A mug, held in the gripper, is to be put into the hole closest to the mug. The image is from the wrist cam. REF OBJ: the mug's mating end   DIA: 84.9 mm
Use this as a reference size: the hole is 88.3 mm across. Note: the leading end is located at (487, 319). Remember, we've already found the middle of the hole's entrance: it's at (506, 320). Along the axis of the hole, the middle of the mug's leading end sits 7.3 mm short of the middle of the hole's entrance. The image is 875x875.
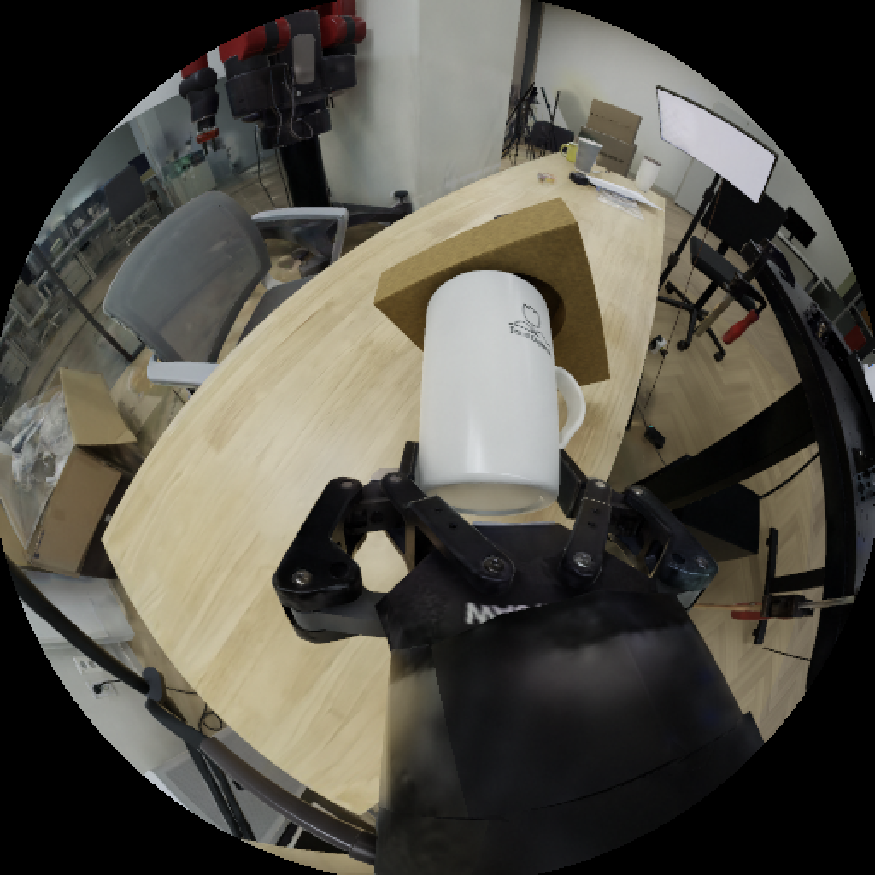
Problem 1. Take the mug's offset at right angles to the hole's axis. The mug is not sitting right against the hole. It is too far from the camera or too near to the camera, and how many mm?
Too near to the camera, by 9.6 mm.
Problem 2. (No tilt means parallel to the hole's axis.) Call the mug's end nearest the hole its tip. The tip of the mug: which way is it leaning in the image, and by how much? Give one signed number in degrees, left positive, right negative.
-2°
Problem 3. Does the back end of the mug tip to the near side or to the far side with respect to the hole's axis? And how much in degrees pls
Near side, 4 degrees
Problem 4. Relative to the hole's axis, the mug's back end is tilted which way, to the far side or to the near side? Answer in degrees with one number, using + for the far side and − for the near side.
-4
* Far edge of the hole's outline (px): (509, 356)
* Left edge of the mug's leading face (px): (428, 325)
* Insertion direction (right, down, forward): [0.04, -0.92, 0.39]
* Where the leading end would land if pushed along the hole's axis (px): (486, 312)
